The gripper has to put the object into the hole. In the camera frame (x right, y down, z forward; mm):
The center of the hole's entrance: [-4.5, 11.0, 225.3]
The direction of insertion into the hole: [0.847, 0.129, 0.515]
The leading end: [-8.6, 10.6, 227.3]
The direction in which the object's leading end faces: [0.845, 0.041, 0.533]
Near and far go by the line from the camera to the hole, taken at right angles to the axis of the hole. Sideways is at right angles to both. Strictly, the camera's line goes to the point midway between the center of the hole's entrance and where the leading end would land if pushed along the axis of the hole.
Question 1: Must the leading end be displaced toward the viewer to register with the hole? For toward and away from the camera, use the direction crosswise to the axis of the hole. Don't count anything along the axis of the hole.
Yes
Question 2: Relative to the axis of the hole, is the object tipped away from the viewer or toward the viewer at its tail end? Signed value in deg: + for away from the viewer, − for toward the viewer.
-1.0
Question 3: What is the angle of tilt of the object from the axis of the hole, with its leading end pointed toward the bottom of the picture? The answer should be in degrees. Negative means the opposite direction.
-5.1
